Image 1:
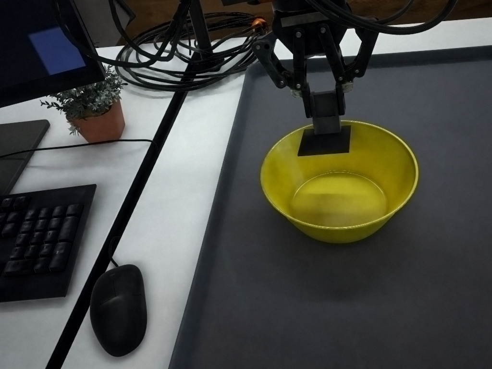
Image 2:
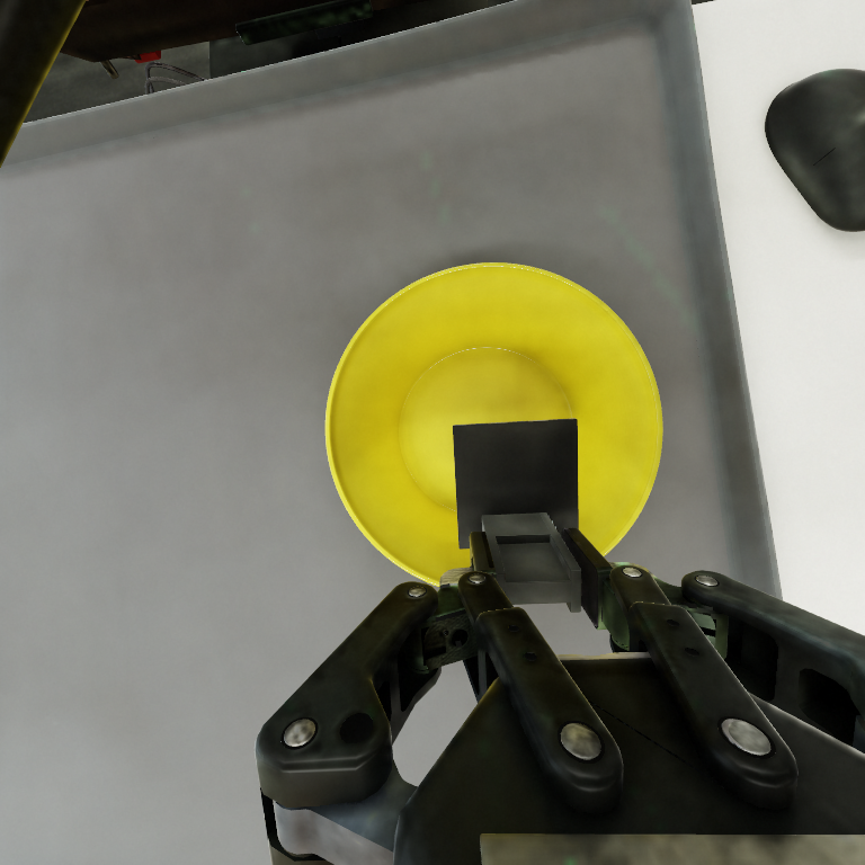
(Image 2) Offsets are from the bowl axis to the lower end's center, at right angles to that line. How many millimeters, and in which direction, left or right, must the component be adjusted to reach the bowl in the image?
15 mm, left

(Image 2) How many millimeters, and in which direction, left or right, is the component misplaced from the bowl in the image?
15 mm, right

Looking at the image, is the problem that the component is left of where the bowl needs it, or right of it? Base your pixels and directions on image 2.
It's right of it.

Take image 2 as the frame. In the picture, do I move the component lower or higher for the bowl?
Move it higher in the picture.

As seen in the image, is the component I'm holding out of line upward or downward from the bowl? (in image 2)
downward

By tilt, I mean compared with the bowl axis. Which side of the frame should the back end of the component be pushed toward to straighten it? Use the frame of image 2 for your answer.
Left

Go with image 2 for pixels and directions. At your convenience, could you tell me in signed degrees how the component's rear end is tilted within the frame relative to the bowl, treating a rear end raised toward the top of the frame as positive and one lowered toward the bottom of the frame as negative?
-16.0°

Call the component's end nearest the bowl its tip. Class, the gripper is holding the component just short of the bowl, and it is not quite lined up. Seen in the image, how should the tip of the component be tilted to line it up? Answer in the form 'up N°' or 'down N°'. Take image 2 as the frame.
down 16.0°

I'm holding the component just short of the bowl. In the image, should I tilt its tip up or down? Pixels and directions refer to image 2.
Down
